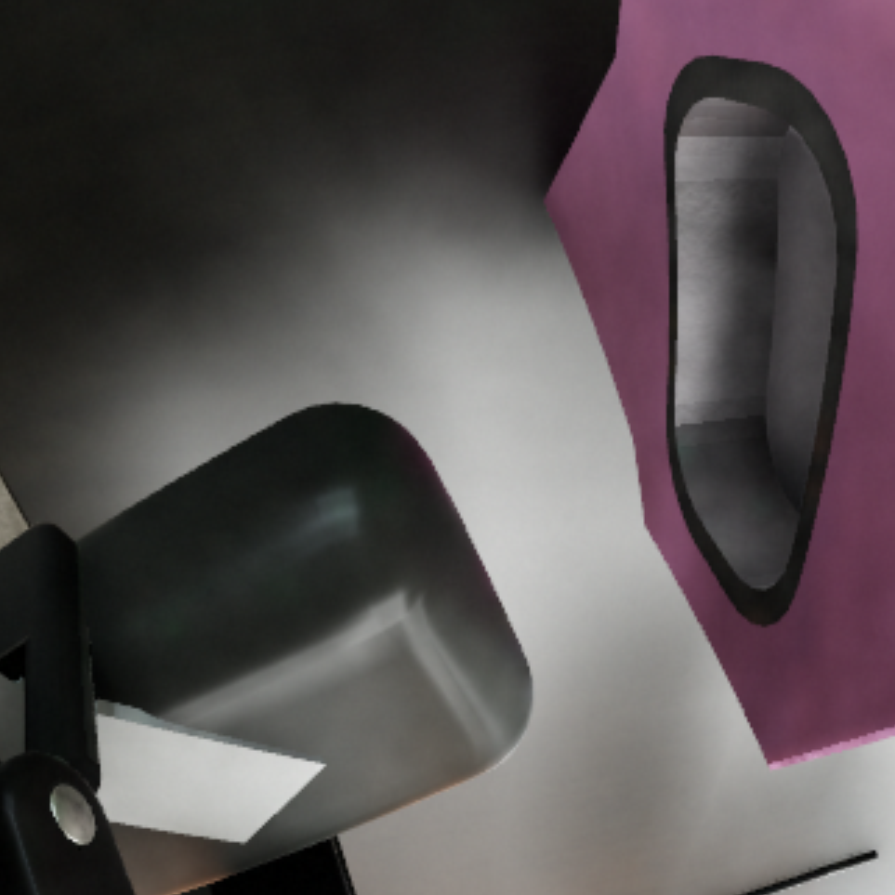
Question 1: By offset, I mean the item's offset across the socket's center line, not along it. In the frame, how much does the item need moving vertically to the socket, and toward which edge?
21.1 mm, toward the top edge
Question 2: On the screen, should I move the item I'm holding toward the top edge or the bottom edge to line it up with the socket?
top
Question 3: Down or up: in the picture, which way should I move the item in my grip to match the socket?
up
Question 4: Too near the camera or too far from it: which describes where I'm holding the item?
Too far from it.
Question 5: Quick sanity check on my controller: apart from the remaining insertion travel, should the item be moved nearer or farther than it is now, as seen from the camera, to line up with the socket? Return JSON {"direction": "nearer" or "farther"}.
{"direction": "nearer"}
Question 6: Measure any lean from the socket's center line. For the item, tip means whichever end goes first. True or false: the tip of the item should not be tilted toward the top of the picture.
True
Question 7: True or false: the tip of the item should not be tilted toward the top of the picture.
True
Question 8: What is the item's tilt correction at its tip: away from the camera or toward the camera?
The tip needs 4° away from the camera.
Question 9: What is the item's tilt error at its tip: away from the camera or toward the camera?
The tip is off by 4° toward the camera.
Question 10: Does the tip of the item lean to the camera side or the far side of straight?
It leans to the camera side, by 4°.
